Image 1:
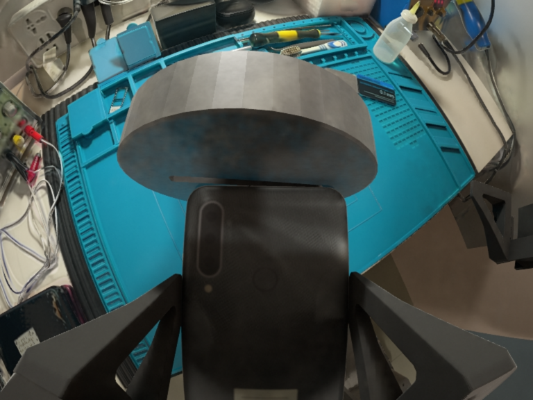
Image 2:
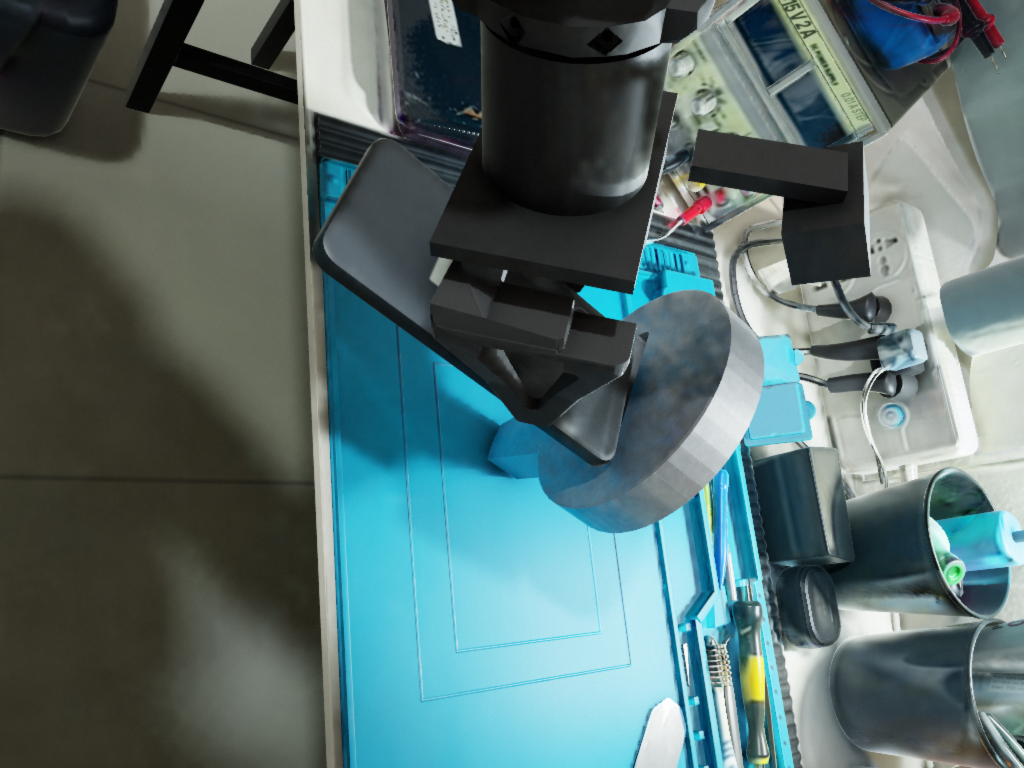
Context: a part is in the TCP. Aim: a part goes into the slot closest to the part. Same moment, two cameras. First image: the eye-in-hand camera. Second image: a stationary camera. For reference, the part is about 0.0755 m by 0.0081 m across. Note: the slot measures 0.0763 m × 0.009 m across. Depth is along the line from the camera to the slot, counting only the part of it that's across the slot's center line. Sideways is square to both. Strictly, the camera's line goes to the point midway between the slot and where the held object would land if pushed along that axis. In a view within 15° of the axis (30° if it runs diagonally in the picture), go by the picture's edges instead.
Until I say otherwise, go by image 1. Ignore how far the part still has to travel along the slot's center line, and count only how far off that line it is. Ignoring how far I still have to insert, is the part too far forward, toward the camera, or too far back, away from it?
It's too far forward.
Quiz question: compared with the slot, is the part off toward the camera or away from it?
Toward it
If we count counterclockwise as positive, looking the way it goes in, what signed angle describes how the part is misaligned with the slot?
7°
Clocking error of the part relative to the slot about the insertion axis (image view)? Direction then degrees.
CCW 7 deg
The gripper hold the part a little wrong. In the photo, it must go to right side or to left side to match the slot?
Left side
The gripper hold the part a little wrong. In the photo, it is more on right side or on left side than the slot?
Right side
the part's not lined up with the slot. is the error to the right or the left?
to the right
